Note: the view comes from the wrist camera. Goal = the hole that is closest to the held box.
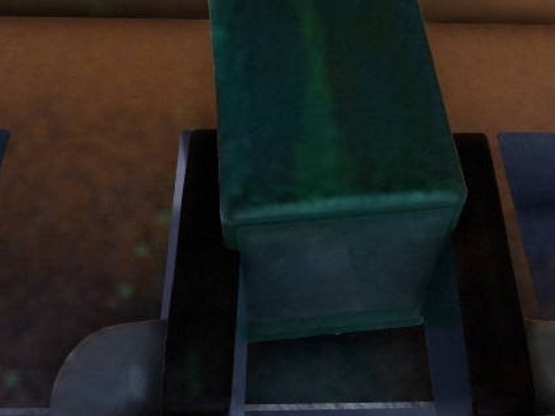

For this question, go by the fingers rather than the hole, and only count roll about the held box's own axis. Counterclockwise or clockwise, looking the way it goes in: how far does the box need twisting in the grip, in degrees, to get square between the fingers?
clockwise, 5 degrees
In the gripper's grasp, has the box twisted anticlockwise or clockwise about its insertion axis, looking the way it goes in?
Anticlockwise
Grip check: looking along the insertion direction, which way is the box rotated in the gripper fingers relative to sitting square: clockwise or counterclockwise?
Counterclockwise
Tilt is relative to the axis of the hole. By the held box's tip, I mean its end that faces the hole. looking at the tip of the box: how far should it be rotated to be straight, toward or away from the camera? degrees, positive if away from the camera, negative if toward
-5°
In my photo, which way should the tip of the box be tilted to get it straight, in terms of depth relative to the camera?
Toward the camera
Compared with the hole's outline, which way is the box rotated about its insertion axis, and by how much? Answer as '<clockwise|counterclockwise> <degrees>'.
counterclockwise 5
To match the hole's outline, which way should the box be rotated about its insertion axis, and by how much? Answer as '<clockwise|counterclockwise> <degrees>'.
clockwise 5
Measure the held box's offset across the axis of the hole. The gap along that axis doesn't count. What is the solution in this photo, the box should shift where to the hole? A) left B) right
A
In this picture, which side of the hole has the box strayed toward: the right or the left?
It has strayed toward the right.
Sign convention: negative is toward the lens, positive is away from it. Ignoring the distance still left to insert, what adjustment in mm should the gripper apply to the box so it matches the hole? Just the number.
3.0
